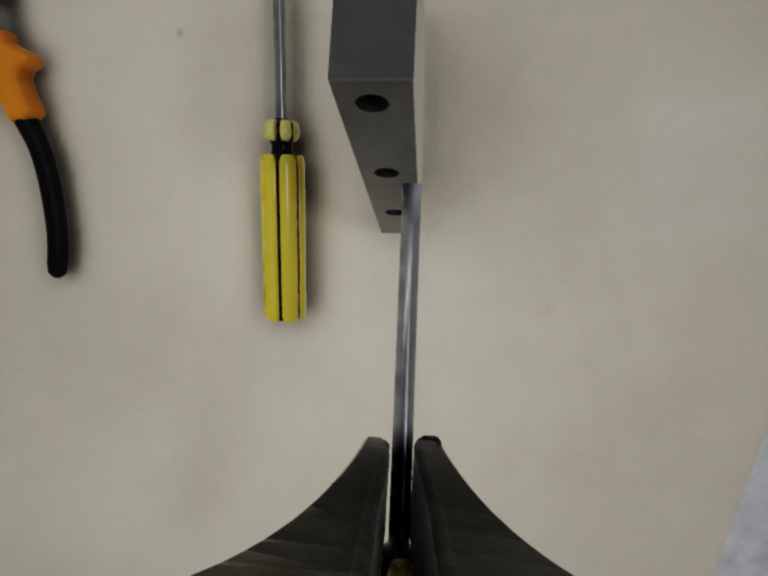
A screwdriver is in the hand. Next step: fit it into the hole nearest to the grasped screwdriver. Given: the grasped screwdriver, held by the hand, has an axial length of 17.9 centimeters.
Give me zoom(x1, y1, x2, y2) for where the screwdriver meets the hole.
zoom(350, 120, 490, 260)
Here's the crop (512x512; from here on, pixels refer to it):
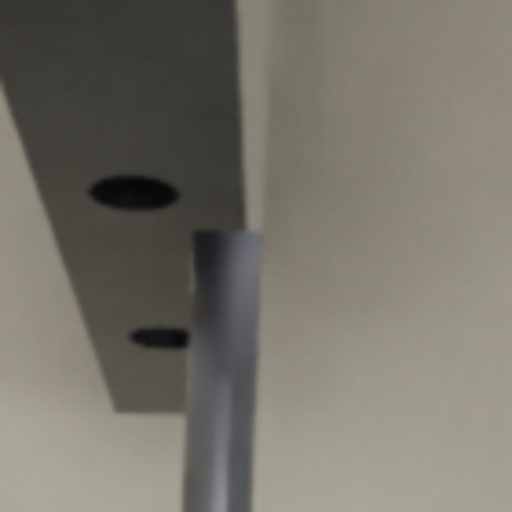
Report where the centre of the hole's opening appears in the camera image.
(134, 193)
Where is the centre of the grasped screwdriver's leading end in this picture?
(227, 233)
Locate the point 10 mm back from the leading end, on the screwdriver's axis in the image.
(222, 365)
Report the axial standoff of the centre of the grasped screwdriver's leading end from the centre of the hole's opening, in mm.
2.9
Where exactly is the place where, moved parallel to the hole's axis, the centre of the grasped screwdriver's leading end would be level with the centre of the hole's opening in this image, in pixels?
(228, 195)
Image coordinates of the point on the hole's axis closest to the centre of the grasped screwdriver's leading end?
(132, 231)
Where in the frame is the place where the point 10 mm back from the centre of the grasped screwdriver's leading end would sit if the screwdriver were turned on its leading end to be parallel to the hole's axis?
(221, 366)
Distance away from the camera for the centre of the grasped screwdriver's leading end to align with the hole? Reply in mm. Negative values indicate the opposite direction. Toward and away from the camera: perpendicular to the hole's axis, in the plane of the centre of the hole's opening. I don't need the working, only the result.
0.4
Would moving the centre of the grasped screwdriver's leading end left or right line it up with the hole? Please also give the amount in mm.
6.9 mm left
